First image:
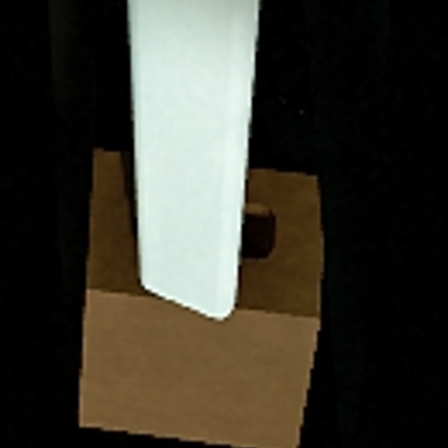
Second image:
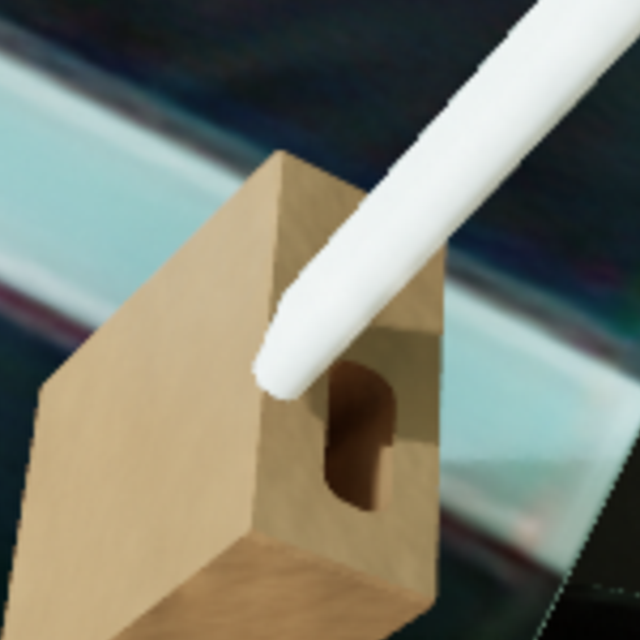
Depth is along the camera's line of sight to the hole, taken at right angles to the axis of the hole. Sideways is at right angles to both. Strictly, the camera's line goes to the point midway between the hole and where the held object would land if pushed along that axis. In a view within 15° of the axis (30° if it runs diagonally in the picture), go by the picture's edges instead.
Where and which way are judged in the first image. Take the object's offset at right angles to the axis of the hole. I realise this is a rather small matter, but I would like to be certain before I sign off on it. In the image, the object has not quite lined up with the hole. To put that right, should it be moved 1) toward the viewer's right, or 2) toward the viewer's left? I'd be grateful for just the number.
1
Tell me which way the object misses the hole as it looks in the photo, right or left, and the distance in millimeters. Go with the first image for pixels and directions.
Left, 2.4 millimeters
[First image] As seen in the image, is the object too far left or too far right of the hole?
Too far left
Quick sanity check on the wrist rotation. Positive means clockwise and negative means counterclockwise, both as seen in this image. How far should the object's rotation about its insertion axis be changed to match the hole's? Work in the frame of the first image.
-14.9°
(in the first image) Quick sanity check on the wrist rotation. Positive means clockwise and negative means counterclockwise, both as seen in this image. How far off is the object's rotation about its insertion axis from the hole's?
14.9°
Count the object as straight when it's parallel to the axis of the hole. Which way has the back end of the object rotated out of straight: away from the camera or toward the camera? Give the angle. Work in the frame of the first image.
Toward the camera, 5.3°
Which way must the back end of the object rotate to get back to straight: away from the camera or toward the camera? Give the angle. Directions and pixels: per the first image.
Away from the camera, 5.3°
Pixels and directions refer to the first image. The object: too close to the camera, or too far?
Too close
